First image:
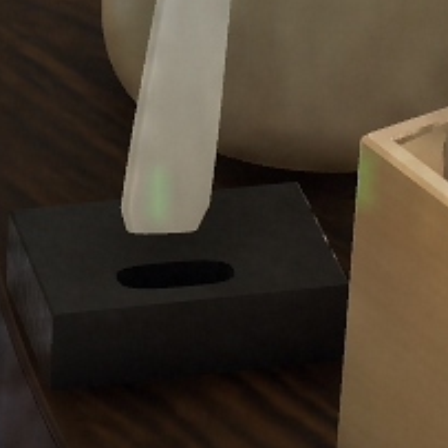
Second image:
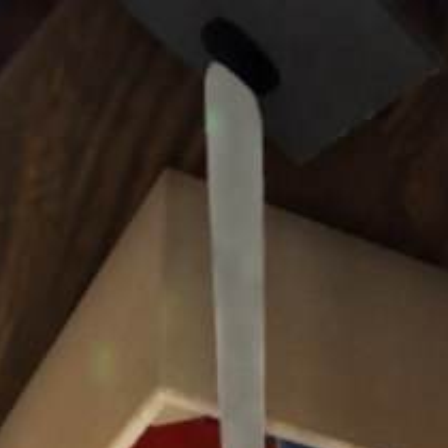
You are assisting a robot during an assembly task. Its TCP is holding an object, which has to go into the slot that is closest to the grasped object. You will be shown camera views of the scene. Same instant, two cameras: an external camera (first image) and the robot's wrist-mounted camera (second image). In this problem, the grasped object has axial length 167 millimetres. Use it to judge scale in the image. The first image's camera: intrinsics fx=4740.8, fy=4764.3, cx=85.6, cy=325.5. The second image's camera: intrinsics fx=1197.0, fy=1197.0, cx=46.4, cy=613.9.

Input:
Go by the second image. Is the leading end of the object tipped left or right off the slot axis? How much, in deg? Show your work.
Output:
Leading end at (232, 82)
50 mm back along its center line: (239, 309)
If it were straight, that would be at (233, 296)
The difference has a component of 5.4 px right
At about 6.21 px/mm, that's 5.4 / 6.21 = 0.9 mm
Its back end leans asin(0.9 / 50) = 1° that way, so its leading end points left
Answer: 1 degree left

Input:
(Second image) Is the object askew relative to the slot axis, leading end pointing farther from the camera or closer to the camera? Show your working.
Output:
Leading end at (232, 82)
50 mm back along its center line: (239, 309)
If it were straight, that would be at (233, 296)
The difference has a component of 14.5 px farther from the camera
At about 4.19 px/mm, that's 14.5 / 4.19 = 3.5 mm
Its back end leans asin(3.5 / 50) = 4° that way, so its leading end points closer to the camera
Answer: Closer

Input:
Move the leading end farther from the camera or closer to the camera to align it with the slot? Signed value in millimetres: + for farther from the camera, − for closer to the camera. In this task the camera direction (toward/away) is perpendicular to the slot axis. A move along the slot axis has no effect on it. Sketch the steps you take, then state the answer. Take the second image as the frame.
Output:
The second image: leading end at (232, 82), slot at (241, 57)
The first image: leading end at (162, 228), slot at (175, 274)
Let g be the gap along the axis, d the offset away from the second image's camera, and s the offset to the right in the second image
s ≈ -1.5 mm
In the second image it looks 3.9 mm out along the axis: 0.62 g + 0.78 d = 3.9
In the first image it looks 7.3 mm out along the axis: 0.84 g - 0.22 d + 0.5 s = 7.3
Solving: g = 9.0 mm, d = -2.2 mm
Answer: 2.2
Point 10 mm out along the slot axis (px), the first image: (178, 223)
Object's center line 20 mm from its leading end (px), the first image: (176, 126)
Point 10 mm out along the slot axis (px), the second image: (241, 95)
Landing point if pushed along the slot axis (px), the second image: (232, 48)
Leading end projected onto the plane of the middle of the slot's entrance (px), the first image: (159, 275)

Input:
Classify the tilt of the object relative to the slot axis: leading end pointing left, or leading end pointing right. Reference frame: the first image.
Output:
Left
